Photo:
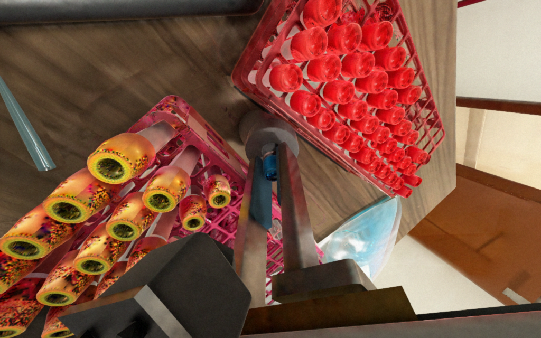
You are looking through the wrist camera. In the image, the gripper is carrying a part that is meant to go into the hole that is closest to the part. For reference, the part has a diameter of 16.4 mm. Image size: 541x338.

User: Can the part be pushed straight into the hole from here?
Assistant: Not yet. Tilt the part's back end 2.8 deg toward the camera, pivoting on its leading end. Shift the part 0.8 mm left and 1.8 mm away from the camera. Then slide it straight in.
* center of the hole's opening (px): (272,151)
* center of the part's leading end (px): (273,158)
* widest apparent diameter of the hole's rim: 21 px
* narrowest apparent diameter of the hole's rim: 17 px
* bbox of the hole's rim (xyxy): [261, 142, 282, 160]
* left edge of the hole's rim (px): (261,151)
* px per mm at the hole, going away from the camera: 0.9
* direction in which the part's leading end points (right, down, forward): [-0.03, -0.69, 0.72]
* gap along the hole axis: 12.1 mm
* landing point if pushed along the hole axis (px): (272,149)
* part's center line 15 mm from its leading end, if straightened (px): (273,171)
